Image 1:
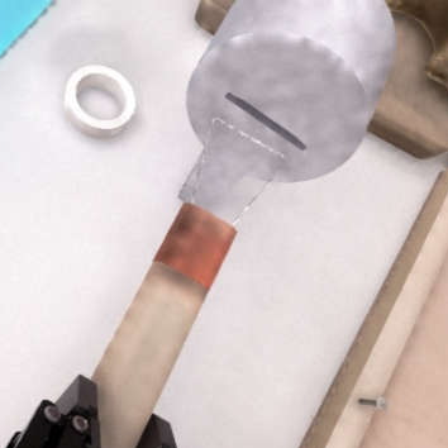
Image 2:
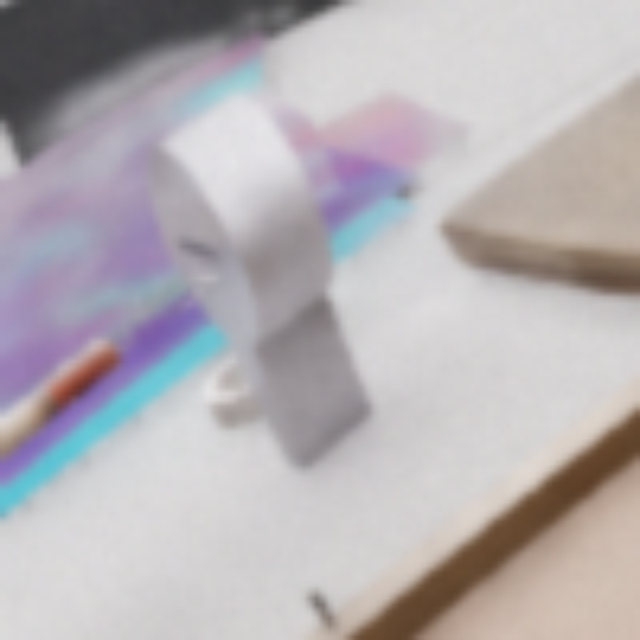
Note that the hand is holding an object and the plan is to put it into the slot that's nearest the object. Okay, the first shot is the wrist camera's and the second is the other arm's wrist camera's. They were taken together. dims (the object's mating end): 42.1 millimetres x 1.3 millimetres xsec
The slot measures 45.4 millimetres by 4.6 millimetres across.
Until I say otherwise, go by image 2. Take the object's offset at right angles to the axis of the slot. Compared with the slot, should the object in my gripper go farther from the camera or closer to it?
It should go closer to the camera.
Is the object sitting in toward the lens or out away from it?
out
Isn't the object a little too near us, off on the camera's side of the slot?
No
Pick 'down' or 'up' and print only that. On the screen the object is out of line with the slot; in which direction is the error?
down
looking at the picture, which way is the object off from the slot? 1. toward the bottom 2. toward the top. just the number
1
